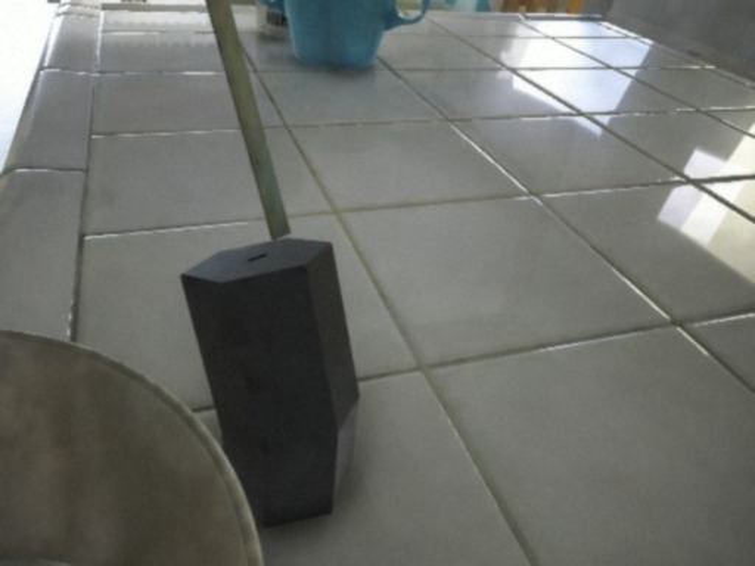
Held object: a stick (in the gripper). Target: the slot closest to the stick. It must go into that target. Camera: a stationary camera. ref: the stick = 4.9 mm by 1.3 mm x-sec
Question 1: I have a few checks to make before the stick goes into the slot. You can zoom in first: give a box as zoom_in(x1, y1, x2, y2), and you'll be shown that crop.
zoom_in(150, 80, 360, 290)
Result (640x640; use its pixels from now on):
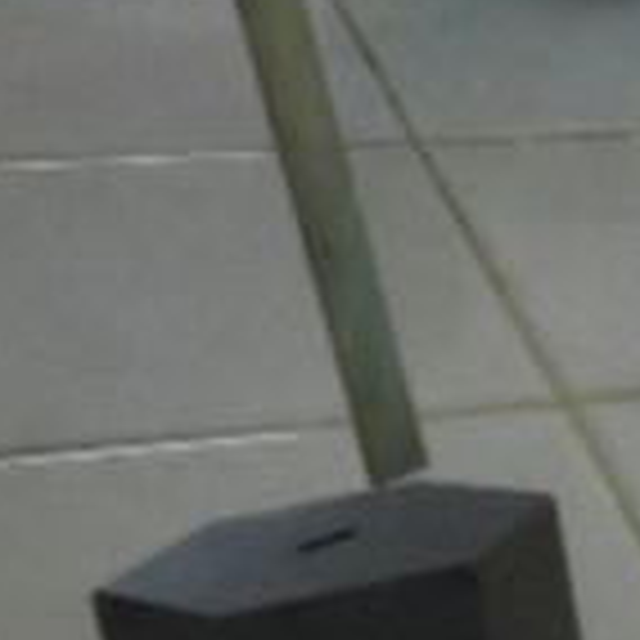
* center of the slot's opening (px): (327, 540)
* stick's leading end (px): (400, 476)
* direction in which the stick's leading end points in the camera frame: [0.19, 0.91, 0.38]
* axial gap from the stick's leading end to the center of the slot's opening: 5 mm
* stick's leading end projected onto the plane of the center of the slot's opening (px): (414, 540)
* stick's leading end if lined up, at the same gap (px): (314, 478)
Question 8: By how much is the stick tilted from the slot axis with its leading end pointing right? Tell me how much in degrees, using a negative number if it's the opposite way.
3
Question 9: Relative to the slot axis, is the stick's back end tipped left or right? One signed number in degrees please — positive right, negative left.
-3
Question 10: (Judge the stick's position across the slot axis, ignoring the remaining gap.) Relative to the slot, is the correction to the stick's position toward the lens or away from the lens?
Away from the lens
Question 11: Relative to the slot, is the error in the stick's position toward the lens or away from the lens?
Toward the lens
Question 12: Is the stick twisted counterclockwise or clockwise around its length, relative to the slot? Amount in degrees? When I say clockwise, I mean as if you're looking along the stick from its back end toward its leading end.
Unclear from this view: somewhere between 6 degrees clockwise and 25 degrees counterclockwise. A closer look or another angle would help.
